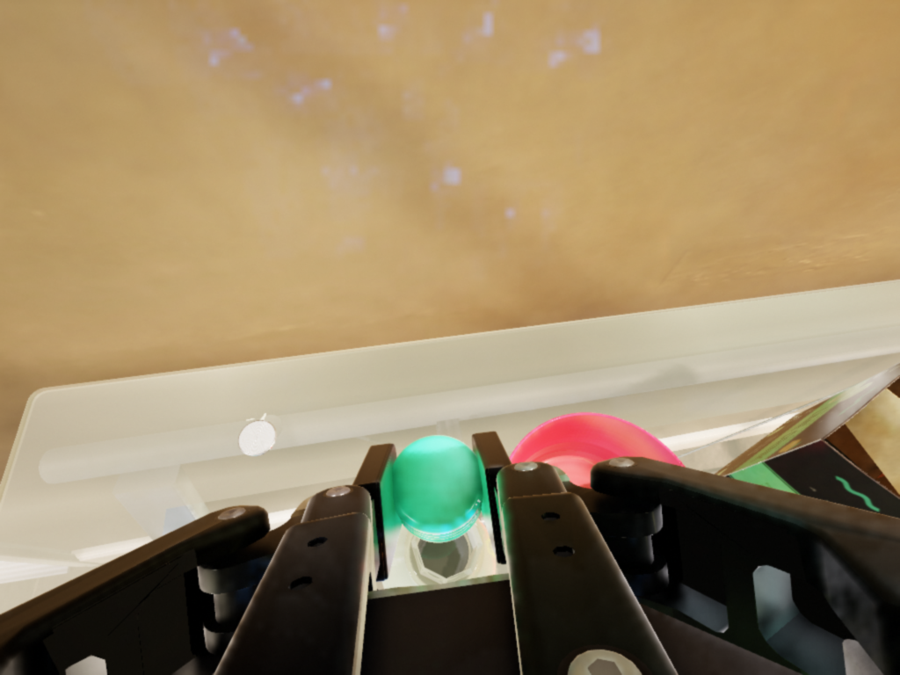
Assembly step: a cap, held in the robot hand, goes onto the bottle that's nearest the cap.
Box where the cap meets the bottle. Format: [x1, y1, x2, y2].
[300, 405, 570, 675]
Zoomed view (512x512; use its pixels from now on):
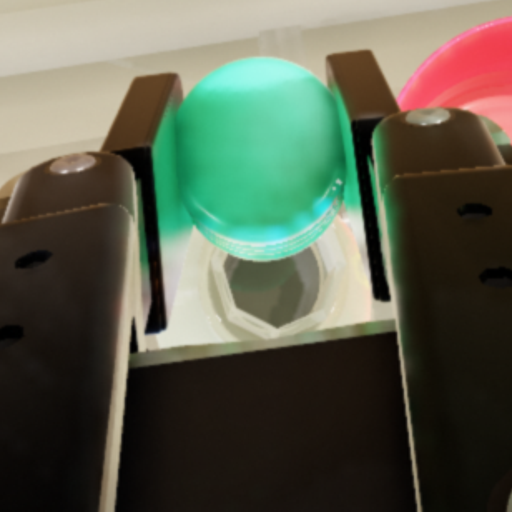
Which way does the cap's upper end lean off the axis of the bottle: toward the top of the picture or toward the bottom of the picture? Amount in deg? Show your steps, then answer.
Bottom at [264, 171]
10 mm back along its center line: [260, 154]
If it were straight, that would be at [266, 157]
The difference has a component of 3.6 px toward the top of the picture
At about 7.08 px/mm, that's 3.6 / 7.08 = 0.5 mm
Its upper end leans asin(0.5 / 10) = 3° that way, so its bottom points toward the bottom of the picture
Answer: Up, 3°
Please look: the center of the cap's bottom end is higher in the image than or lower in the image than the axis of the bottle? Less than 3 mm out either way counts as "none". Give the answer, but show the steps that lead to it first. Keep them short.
Bottom at [264, 171], bottle at [279, 262]
Gap along the axis ≈ 3.1 mm
Pushed straight on, it lands at [263, 175]
Its miss has a component of 86.4 px toward the top of the picture
Scale that way ≈ 6.89 px/mm
Offset = 86.4 / 6.89 = 12.5 mm
Answer: Higher
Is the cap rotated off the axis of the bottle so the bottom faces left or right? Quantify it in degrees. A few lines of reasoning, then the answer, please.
Bottom at [264, 171]
10 mm back along its center line: [260, 154]
If it were straight, that would be at [266, 157]
The difference has a component of 6.0 px left
At about 6.82 px/mm, that's 6.0 / 6.82 = 0.9 mm
Its upper end leans asin(0.9 / 10) = 5° that way, so its bottom points right
Answer: Right, 5°
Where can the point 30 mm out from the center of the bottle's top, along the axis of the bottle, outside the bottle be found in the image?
[292, 234]
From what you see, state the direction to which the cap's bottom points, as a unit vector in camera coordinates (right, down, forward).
[0.03, 0.56, 0.83]
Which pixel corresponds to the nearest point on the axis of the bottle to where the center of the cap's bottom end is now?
[280, 259]
